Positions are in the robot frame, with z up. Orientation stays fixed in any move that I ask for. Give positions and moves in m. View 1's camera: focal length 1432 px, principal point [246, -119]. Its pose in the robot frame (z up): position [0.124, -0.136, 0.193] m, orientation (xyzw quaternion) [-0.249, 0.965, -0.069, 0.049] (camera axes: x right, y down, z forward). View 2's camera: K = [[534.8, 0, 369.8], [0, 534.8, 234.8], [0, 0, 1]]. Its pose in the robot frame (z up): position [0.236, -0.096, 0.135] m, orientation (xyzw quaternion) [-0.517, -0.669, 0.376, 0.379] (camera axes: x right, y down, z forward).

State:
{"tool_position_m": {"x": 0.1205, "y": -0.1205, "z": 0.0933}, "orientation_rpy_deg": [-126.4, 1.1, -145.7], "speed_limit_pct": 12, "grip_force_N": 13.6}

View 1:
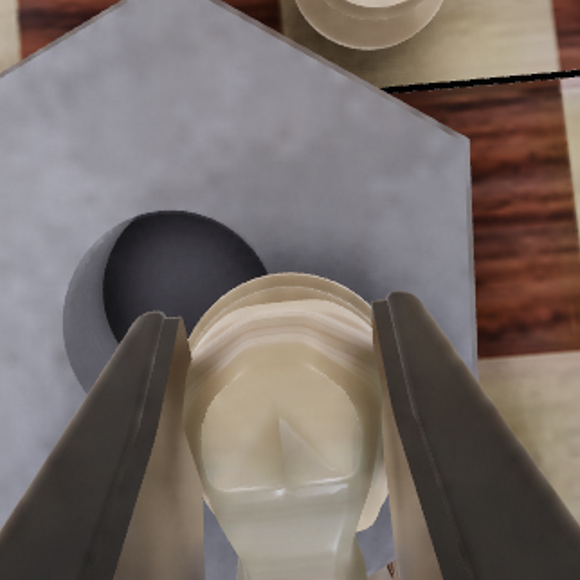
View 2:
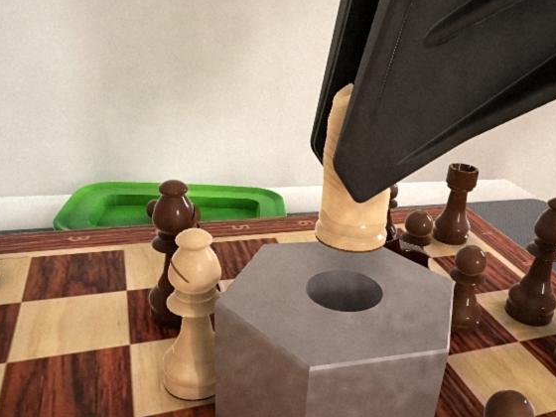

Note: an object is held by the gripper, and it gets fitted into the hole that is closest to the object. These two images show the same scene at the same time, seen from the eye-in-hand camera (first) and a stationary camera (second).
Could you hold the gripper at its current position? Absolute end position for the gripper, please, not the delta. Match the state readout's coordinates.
{"x": 0.1205, "y": -0.1205, "z": 0.0933}
